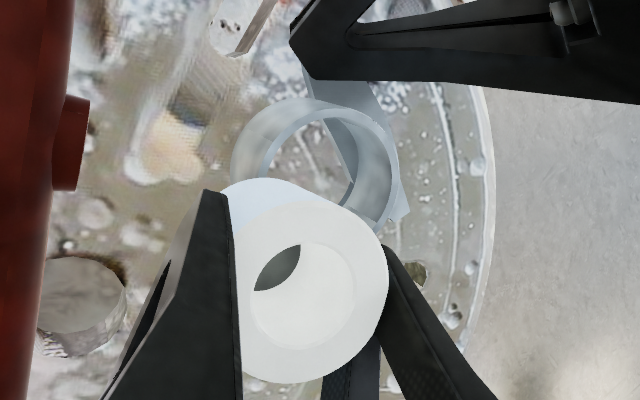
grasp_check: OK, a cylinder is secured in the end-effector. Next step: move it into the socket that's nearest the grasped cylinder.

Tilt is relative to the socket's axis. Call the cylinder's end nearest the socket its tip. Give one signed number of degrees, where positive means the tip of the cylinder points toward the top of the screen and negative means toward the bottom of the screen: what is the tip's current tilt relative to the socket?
-6
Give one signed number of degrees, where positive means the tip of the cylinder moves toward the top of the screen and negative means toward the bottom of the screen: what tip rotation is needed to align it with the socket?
6
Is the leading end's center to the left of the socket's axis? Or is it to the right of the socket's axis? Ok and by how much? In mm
20.4 mm left
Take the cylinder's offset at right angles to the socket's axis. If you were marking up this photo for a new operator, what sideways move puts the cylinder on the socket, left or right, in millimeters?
Right, 20.4 mm
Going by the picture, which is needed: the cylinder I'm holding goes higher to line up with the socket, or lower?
higher
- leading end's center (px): (260, 250)
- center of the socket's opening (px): (331, 187)
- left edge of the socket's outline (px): (263, 195)
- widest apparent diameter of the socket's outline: 141 px
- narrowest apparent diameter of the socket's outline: 122 px
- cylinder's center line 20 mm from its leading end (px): (285, 275)
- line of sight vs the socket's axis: 29°
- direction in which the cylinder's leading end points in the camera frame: [-0.35, -0.17, 0.92]
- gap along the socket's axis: 4.6 mm
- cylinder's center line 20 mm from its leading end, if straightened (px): (291, 284)
